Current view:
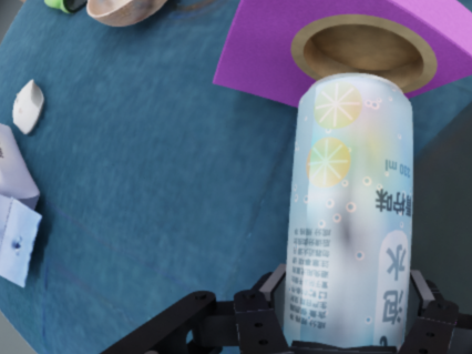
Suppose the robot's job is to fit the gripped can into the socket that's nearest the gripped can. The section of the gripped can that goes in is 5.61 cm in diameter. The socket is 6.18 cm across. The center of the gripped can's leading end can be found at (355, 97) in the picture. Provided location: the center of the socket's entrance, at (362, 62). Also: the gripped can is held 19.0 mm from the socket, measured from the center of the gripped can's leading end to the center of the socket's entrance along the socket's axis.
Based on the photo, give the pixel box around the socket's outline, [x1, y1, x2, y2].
[303, 23, 423, 90]
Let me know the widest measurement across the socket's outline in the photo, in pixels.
121
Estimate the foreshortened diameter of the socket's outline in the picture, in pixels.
65
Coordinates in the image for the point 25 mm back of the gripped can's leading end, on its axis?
(353, 143)
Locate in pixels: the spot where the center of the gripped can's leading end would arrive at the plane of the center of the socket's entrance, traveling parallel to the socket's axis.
(360, 66)
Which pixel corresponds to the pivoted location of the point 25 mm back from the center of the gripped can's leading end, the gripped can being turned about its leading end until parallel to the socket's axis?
(348, 143)
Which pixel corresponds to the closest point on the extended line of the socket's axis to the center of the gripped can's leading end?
(357, 93)
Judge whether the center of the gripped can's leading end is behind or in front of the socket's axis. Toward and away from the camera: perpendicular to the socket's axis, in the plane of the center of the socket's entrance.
Behind
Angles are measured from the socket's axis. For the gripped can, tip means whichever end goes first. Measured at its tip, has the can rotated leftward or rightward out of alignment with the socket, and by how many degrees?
Leftward, 5.9°
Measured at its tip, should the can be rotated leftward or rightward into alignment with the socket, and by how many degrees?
Rightward, 5.9°
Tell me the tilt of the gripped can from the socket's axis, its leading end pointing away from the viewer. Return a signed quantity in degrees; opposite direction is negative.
+1.6
